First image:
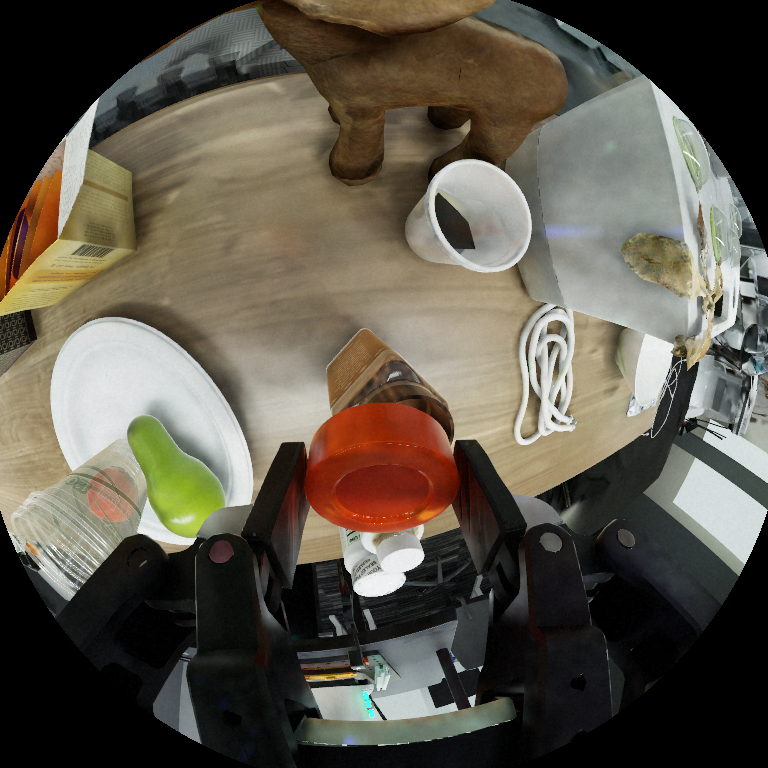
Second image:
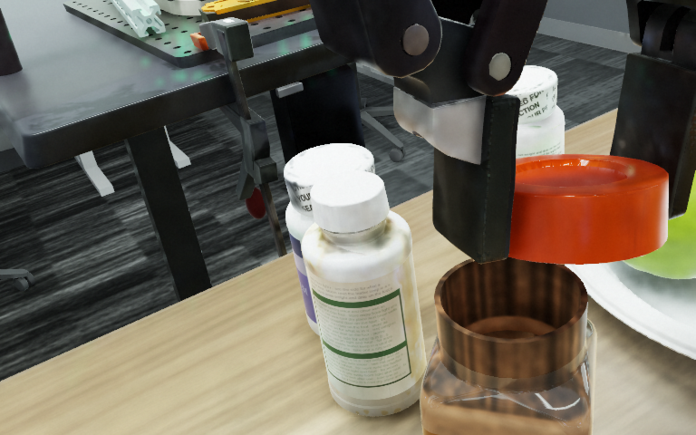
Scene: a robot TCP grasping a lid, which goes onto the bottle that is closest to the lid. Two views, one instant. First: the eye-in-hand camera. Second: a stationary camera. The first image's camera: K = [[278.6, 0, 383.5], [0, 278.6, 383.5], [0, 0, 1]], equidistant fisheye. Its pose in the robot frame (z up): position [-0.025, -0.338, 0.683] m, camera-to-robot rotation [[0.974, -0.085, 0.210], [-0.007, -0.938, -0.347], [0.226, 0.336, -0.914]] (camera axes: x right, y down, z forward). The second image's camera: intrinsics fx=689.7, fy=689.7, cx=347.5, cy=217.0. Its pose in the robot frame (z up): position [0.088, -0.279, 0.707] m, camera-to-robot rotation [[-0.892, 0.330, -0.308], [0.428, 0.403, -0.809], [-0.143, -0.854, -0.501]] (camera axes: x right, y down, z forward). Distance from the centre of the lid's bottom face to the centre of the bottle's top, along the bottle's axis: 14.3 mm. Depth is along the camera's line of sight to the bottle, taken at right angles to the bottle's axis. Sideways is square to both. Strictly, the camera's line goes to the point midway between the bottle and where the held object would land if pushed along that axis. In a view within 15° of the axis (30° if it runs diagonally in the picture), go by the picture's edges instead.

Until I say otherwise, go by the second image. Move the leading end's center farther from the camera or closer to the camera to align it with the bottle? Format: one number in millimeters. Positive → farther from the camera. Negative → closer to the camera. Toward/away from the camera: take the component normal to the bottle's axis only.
-5.8

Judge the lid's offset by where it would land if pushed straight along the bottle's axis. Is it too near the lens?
No

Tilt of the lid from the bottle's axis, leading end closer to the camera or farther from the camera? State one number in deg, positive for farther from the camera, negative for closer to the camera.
-14.6

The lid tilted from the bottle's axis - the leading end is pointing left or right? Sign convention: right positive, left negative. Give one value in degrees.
-0.2

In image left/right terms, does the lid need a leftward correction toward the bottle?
Yes

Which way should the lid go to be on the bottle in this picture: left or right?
left

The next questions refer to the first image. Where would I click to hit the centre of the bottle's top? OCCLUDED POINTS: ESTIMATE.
(409, 441)

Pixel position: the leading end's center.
(380, 459)

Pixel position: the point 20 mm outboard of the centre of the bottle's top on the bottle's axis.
(428, 472)

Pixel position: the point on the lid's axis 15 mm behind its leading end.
(383, 497)

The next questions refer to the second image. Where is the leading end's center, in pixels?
(566, 233)

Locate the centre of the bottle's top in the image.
(508, 293)

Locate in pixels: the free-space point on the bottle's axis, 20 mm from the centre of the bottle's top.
(506, 225)

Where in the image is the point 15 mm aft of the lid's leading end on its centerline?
(566, 172)

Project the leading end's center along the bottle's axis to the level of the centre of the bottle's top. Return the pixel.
(565, 280)

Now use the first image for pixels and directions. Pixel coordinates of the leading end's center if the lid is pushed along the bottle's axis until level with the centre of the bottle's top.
(371, 436)
